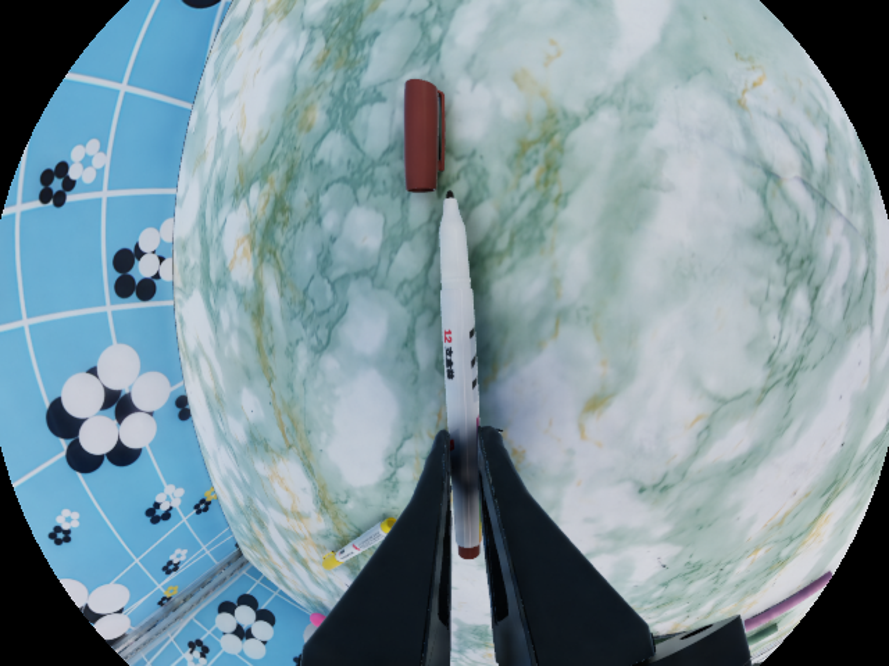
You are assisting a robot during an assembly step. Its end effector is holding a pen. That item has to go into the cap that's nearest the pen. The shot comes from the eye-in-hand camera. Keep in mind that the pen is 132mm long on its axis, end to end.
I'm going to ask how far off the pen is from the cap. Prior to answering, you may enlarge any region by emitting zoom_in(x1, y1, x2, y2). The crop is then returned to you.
zoom_in(390, 150, 530, 290)
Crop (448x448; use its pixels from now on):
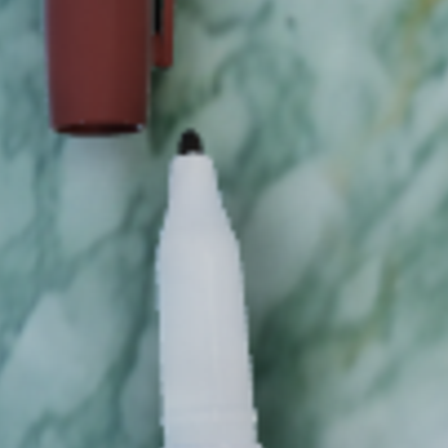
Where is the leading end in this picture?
(189,130)
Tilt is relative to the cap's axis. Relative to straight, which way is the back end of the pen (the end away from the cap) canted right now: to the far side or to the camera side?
Camera side
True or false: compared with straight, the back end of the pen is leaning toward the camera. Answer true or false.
true
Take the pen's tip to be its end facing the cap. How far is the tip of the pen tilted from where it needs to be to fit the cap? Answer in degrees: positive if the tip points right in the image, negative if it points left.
-3°
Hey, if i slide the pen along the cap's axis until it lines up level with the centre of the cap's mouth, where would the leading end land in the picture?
(189,119)
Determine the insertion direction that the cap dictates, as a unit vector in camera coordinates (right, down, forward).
[-0.01, -0.96, -0.30]
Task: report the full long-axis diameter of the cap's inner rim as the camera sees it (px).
87 px
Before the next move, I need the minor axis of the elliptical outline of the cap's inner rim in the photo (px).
13 px
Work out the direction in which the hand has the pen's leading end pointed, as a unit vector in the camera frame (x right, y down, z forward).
[-0.06, -1.00, -0.06]
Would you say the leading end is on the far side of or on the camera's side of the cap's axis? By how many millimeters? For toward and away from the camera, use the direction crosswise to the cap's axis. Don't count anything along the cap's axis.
Unclear from this view: probably between 14 mm to the camera's side and 1 mm to the camera's side. I'd look again from closer, or from another side.
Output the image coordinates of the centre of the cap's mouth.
(98,129)
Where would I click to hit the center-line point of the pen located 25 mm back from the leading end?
(205,368)
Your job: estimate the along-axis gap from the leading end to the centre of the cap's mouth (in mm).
1 mm
